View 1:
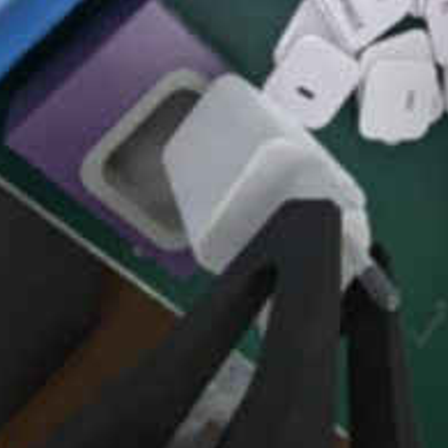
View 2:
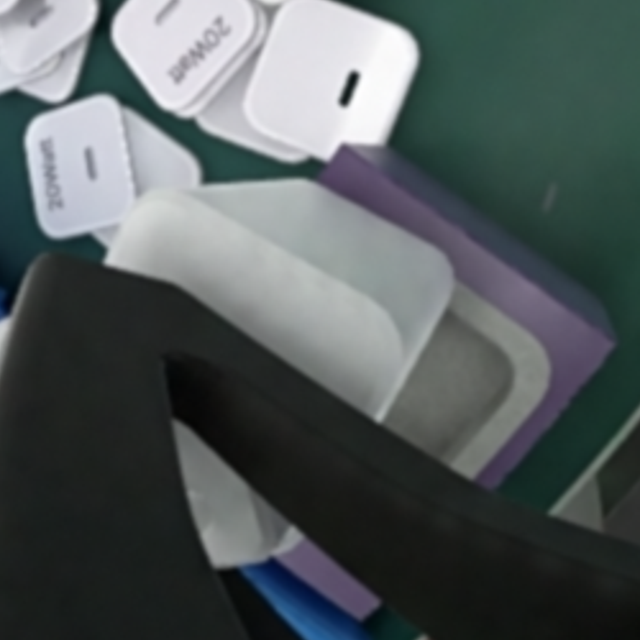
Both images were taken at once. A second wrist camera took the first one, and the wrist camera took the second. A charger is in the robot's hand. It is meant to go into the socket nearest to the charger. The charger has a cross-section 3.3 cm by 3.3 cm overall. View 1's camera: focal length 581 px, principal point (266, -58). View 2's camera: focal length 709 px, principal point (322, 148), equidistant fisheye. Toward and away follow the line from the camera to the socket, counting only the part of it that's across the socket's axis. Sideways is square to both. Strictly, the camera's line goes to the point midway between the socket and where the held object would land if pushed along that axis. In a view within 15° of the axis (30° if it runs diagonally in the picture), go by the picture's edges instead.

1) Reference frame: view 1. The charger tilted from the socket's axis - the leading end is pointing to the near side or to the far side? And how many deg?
Near side, 0.2°
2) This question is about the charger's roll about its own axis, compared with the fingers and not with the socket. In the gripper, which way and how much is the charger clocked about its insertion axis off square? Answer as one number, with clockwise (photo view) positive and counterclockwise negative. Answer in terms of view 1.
-7.3°
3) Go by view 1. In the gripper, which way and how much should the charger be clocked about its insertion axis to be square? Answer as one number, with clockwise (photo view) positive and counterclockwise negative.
7.3°
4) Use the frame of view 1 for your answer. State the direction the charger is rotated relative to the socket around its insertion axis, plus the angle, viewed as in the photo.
counterclockwise, 8.4°
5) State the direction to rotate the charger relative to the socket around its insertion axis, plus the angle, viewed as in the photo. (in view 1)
clockwise, 8.4°
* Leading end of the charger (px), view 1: (232, 140)
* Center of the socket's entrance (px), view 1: (180, 161)
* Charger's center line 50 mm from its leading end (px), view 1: (295, 242)
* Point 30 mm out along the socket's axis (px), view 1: (202, 218)
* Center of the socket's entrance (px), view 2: (378, 387)
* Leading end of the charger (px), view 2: (328, 304)
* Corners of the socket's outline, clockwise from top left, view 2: (353, 238), (531, 369), (400, 519), (240, 396)
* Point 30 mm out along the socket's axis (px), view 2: (324, 459)
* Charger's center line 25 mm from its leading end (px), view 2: (271, 342)
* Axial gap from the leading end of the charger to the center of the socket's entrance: 2.0 mm
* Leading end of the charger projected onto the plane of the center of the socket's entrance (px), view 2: (331, 302)
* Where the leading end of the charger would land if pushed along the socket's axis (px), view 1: (230, 138)
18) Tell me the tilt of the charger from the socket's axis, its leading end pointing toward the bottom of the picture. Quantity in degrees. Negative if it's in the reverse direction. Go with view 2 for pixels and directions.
0.2
